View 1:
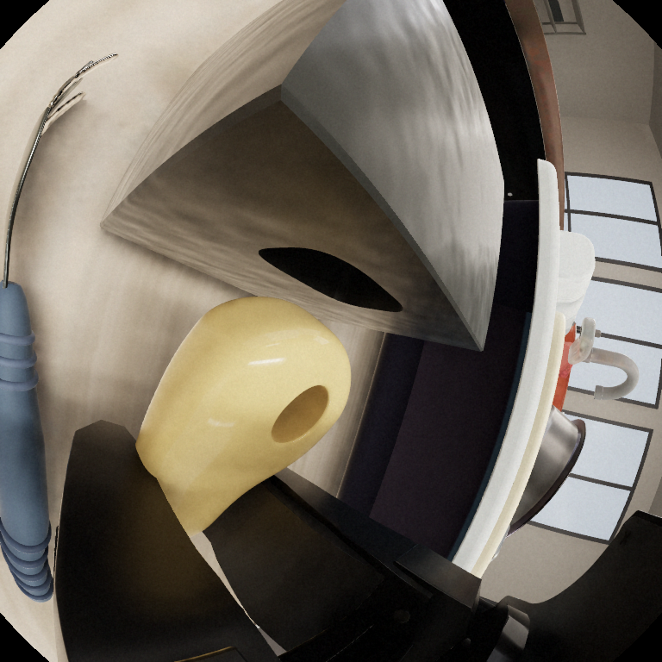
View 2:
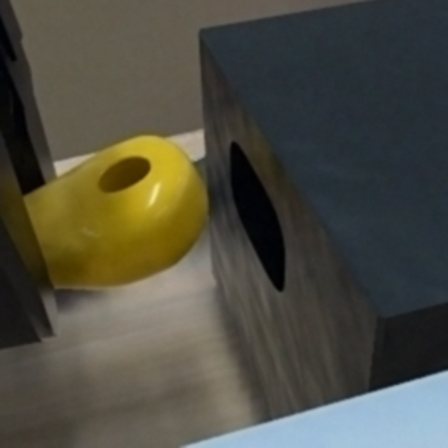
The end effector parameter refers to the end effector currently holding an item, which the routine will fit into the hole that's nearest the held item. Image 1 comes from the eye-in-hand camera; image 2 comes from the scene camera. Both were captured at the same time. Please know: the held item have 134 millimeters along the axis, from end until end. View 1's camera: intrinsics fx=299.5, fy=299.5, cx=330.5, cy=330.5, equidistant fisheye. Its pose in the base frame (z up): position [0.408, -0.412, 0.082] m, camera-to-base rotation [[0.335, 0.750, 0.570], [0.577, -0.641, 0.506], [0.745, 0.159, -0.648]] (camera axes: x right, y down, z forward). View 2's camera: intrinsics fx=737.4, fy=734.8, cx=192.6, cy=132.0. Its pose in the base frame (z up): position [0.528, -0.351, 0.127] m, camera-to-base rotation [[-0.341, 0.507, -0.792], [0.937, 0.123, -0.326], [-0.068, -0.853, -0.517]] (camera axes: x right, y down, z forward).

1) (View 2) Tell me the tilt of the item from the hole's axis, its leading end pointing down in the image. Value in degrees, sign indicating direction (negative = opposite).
-9
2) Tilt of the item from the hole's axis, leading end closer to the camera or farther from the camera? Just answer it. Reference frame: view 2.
Closer
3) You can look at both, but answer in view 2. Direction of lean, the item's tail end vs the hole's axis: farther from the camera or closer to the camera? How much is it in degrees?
19 degrees farther
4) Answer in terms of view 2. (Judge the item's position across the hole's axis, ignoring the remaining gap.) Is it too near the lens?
No
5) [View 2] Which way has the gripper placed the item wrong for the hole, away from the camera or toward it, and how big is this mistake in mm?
Away from the camera, 3.1 mm.
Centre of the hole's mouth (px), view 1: [337, 284]
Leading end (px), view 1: [315, 317]
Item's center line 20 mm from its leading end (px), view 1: [236, 425]
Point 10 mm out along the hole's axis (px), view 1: [320, 340]
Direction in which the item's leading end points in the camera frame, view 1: [0.60, -0.80, -0.01]
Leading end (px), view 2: [201, 180]
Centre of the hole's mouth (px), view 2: [255, 213]
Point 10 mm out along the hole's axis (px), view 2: [199, 225]
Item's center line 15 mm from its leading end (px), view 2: [123, 210]
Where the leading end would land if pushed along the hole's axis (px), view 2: [241, 171]
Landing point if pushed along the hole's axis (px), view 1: [330, 268]
